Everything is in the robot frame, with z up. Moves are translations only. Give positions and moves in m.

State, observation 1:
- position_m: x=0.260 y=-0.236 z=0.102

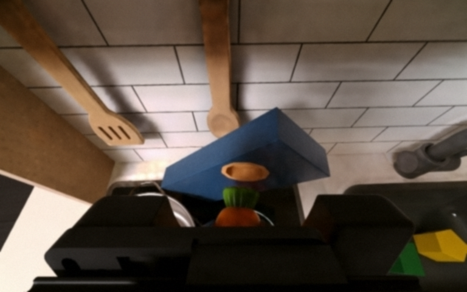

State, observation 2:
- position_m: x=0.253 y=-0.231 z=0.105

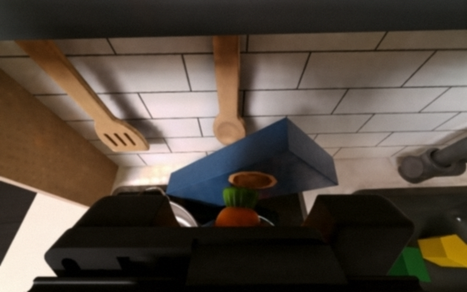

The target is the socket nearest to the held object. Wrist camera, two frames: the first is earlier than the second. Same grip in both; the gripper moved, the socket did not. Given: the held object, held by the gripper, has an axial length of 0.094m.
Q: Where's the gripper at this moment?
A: x=0.253 y=-0.231 z=0.105
